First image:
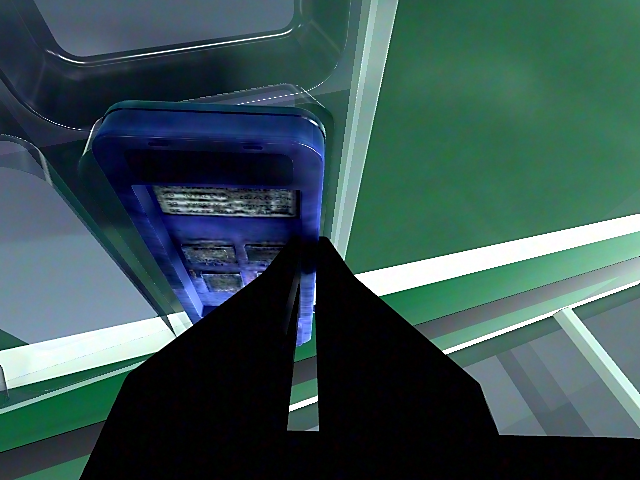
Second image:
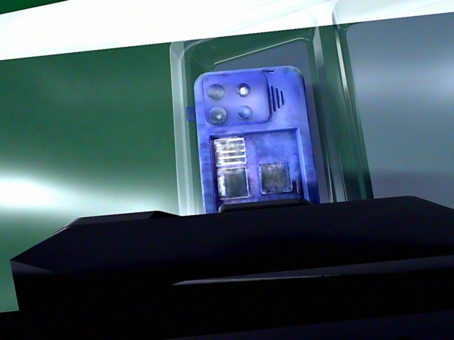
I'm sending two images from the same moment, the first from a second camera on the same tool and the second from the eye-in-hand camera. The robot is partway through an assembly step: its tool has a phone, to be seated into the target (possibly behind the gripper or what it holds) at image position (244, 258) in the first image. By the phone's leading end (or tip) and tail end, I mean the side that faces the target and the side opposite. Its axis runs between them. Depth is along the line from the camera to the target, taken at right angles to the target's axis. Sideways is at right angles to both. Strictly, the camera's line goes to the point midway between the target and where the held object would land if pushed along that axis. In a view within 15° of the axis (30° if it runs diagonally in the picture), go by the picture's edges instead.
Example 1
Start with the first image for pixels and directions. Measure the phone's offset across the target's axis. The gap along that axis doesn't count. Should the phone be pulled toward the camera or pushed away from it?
pushed
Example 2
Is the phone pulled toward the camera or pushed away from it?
pulled
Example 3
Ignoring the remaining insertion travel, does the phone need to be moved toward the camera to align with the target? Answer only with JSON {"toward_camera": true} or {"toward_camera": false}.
{"toward_camera": false}
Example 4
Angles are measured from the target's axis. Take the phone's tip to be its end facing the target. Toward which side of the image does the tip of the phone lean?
Right
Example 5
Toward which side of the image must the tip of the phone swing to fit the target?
Left
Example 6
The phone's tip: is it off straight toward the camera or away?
Away, by 3°.
